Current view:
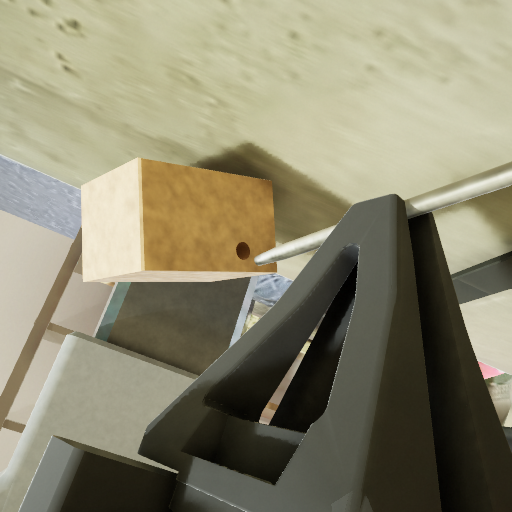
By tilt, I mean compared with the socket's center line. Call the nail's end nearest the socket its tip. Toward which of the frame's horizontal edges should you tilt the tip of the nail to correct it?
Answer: Toward the top edge

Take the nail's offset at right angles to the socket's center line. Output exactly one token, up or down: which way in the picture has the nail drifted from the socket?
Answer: down

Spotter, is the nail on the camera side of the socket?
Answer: No

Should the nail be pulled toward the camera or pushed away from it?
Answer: pulled
